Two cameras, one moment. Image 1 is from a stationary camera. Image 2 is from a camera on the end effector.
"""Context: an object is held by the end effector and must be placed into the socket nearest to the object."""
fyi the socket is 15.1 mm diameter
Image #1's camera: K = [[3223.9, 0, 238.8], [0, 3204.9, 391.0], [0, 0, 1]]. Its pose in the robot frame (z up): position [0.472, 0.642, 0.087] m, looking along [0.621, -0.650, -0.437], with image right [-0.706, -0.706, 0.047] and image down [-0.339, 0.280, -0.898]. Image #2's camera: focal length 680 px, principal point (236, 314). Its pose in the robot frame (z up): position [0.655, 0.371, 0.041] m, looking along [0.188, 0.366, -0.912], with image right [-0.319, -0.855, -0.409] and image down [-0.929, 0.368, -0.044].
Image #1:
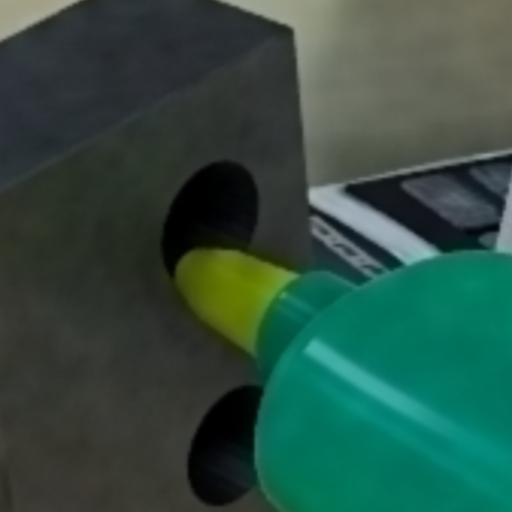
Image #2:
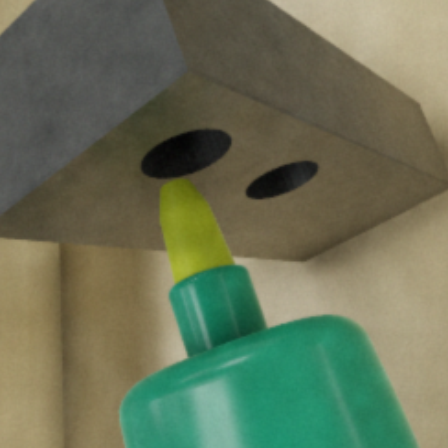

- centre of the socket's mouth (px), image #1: (210, 225)
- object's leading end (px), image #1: (190, 269)
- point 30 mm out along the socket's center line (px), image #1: (412, 313)
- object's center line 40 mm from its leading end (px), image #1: (456, 412)
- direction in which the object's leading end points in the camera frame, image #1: [-0.69, -0.39, 0.62]
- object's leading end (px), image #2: (174, 184)
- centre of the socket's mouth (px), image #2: (186, 155)
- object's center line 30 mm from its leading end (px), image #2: (232, 356)
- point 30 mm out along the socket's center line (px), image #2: (247, 331)
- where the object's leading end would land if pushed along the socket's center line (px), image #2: (171, 173)
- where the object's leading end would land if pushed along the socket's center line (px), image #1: (177, 263)
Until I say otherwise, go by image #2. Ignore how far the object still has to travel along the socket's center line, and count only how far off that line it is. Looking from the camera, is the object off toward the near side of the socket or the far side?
Far side
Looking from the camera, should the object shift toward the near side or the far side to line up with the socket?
Near side
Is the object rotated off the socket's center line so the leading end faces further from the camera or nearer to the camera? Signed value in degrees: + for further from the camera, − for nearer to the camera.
-3
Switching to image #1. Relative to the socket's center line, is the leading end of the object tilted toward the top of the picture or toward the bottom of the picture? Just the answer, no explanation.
up
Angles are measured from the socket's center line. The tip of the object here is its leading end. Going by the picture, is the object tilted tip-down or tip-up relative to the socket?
tip-up
